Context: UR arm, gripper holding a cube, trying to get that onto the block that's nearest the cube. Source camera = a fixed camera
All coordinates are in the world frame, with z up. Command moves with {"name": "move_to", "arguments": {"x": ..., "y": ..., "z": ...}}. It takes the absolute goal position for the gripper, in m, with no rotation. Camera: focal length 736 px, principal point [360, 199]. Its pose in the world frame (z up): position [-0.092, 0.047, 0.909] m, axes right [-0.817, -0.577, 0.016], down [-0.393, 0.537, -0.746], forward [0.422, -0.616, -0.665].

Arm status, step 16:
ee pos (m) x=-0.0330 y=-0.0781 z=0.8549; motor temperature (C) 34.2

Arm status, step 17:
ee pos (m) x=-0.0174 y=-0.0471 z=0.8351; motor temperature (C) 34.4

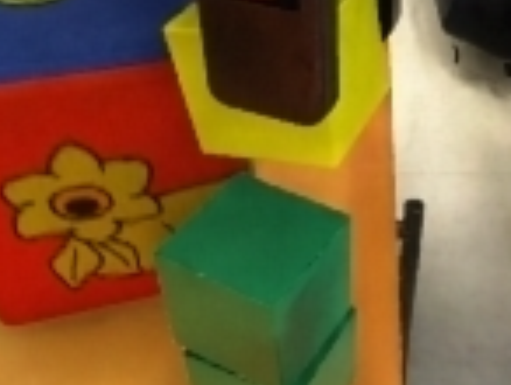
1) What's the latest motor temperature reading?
34.4 C

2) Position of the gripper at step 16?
x=-0.0330 y=-0.0781 z=0.8549

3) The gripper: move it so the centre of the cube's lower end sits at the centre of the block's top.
{"name": "move_to", "arguments": {"x": -0.0186, "y": -0.0302, "z": 0.8179}}
